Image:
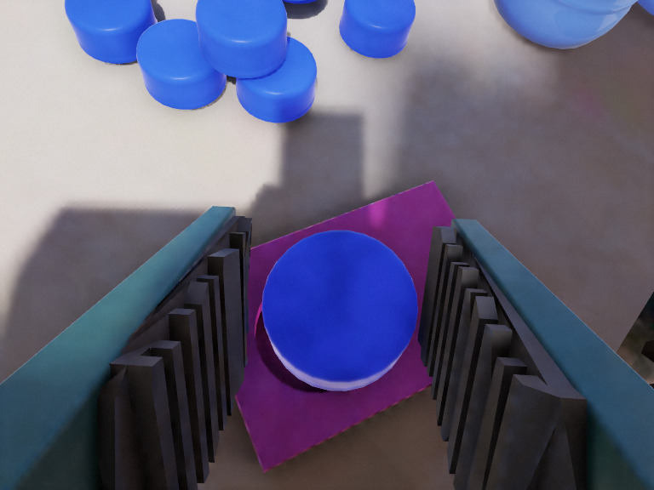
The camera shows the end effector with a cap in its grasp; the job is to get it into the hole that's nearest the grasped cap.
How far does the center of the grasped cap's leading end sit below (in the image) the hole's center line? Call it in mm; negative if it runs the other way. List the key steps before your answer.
Bottom at (338, 316), hole at (316, 328)
Gap along the axis ≈ 26.9 mm
Pushed straight in, it lands at (322, 338)
Its miss has a component of 10.3 px toward the bottom of the picture
Scale that way ≈ 3.8 px/mm
Offset = 10.3 / 3.8 = 2.7 mm
Answer: 2.7
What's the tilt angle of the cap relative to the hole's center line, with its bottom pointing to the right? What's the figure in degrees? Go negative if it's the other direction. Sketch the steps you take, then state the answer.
Bottom at (338, 316)
10 mm back along its center line: (339, 304)
If it were straight, that would be at (346, 305)
The difference has a component of 6.8 px to the left
At about 5.34 px/mm, that's 6.8 / 5.34 = 1.3 mm
Its tail end leans asin(1.3 / 10) = 7° that way, so its bottom points to the right
Answer: 7
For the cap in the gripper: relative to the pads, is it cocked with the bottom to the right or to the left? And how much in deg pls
0°
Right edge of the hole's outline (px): (376, 329)
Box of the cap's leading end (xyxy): [267, 251, 408, 390]
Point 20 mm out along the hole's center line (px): (326, 311)
